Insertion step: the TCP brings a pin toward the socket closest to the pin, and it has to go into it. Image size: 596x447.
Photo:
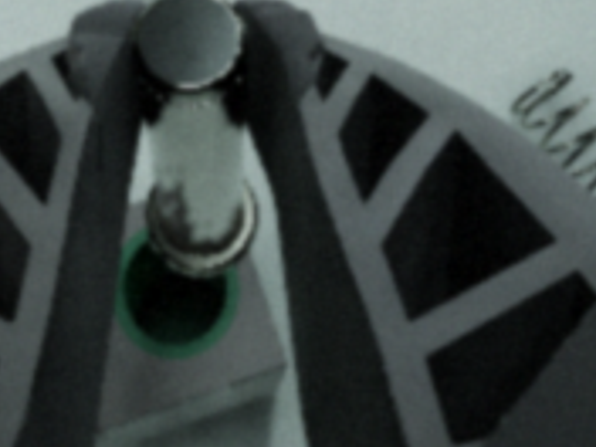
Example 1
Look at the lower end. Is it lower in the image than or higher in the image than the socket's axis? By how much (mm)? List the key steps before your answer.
Lower end at (201, 217), socket at (174, 286)
Gap along the axis ≈ 31.7 mm
Pushed straight in, it lands at (204, 263)
Its miss has a component of 23.0 px toward the top of the picture
Scale that way ≈ 6.36 px/mm
Offset = 23.0 / 6.36 = 3.6 mm
So: Higher, 3.6 mm

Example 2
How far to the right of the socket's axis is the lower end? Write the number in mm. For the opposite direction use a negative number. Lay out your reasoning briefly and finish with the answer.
Lower end at (201, 217), socket at (174, 286)
Gap along the axis ≈ 31.7 mm
Pushed straight in, it lands at (204, 263)
Its miss has a component of 29.7 px right
Scale that way ≈ 5.85 px/mm
Offset = 29.7 / 5.85 = 5.1 mm
So: 5.1

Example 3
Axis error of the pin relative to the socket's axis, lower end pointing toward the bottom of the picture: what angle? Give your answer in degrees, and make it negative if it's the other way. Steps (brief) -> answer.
Lower end at (201, 217)
50 mm back along its center line: (191, 72)
If it were straight, that would be at (195, 100)
The difference has a component of 28.5 px toward the top of the picture
At about 9.19 px/mm, that's 28.5 / 9.19 = 3.1 mm
Its top leans asin(3.1 / 50) = 4° that way, so its lower end points toward the bottom of the picture
So: 4

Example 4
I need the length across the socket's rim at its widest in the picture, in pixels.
114 px

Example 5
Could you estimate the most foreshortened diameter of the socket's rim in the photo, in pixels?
104 px

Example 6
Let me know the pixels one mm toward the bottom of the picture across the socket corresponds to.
6.4

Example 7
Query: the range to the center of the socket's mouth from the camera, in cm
18.8 cm

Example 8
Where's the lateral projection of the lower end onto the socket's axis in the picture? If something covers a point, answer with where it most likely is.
(167, 244)
